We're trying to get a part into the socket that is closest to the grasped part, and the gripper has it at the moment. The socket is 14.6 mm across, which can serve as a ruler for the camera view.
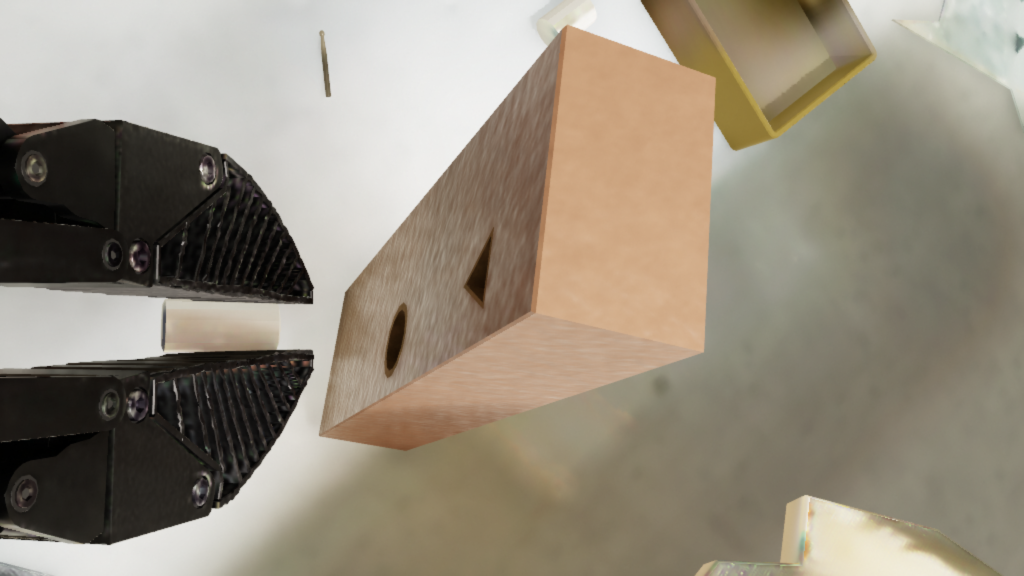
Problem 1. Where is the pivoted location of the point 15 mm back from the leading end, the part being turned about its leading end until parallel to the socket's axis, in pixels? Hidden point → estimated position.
(211, 312)
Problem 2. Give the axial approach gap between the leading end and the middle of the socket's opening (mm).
26
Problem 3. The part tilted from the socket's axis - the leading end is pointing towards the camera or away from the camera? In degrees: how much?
4.9° away
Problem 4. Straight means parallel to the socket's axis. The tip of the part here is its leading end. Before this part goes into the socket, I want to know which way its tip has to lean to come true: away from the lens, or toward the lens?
Toward the lens
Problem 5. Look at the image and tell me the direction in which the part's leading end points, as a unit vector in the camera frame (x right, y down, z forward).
[0.91, 0.03, 0.42]
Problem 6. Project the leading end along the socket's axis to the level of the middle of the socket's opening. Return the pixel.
(385, 348)
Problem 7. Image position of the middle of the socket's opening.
(395, 340)
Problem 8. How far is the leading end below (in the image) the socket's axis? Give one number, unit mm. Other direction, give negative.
3
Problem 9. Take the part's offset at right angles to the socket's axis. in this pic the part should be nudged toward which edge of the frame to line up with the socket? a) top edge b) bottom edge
a
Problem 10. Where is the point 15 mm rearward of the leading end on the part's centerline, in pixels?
(210, 325)
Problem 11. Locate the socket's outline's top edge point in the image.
(402, 309)
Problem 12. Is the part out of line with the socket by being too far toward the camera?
No
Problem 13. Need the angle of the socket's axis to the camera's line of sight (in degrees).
77.6
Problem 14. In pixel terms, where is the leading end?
(277, 326)
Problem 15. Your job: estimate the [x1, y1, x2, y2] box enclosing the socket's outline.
[386, 309, 405, 370]
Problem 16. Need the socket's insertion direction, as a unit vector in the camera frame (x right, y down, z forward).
[0.92, 0.22, 0.33]
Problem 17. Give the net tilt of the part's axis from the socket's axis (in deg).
12.4
